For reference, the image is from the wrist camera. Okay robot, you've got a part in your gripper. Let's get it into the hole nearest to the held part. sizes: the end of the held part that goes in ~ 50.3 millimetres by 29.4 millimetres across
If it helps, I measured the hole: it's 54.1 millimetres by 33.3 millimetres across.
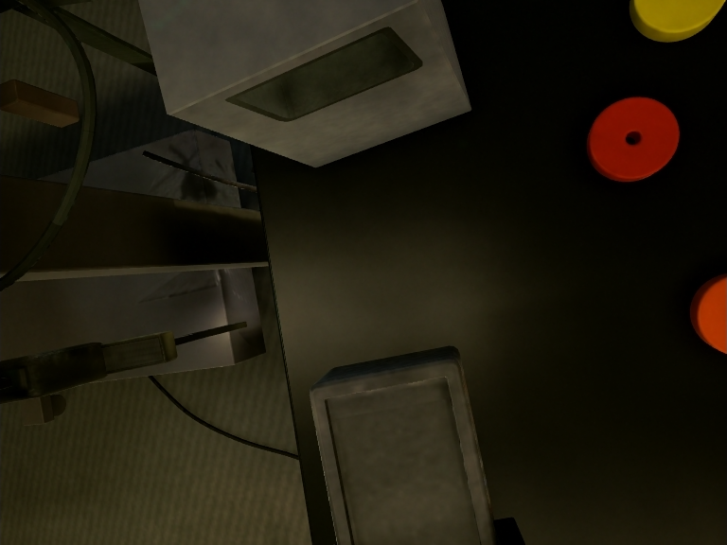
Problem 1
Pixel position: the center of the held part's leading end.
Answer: [386, 362]
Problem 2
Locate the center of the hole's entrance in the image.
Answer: [329, 82]
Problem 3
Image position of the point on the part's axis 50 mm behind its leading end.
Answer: [416, 509]
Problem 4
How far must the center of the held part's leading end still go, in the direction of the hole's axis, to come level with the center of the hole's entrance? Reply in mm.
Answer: 96.2 mm
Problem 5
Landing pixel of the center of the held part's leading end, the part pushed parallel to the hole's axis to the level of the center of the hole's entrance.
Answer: [314, 91]
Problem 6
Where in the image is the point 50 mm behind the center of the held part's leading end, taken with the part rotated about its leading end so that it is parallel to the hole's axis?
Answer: [425, 509]
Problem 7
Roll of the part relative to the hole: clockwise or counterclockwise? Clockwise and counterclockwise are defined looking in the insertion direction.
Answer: Clockwise
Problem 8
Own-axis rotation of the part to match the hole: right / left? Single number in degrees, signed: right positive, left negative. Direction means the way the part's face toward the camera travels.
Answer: -14
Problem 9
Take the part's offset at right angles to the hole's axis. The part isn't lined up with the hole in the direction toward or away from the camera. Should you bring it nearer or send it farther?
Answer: Nearer
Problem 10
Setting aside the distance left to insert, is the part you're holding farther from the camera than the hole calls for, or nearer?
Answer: Farther
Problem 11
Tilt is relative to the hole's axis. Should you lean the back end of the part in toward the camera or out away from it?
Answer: toward
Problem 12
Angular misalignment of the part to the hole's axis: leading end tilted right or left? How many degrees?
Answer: Right, 3°
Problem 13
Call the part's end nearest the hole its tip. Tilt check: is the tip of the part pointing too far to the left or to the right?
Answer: right
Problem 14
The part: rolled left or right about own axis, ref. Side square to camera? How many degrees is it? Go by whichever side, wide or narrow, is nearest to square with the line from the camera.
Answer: Left, 5°
